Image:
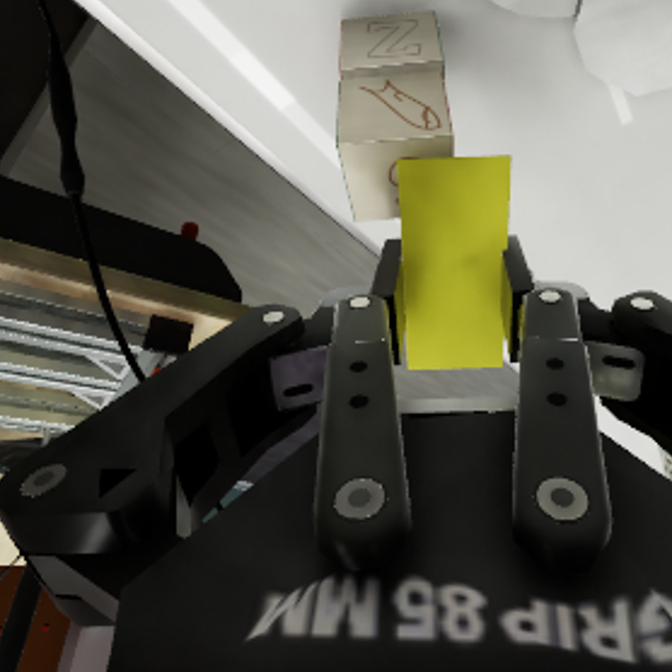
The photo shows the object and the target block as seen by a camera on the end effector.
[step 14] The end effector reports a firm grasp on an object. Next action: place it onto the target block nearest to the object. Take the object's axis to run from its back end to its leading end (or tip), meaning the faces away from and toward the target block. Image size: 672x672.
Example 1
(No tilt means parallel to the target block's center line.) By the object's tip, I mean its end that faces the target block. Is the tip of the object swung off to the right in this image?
Yes.
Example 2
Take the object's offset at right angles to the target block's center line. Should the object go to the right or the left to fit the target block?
It should go to the left.
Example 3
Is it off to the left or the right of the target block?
right
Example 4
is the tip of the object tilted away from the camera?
yes
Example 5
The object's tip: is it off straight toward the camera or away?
Away, by 6°.
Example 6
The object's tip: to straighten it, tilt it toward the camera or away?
Toward, by 6°.
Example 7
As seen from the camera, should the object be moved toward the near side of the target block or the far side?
near
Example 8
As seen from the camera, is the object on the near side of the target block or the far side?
far
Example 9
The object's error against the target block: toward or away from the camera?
Away
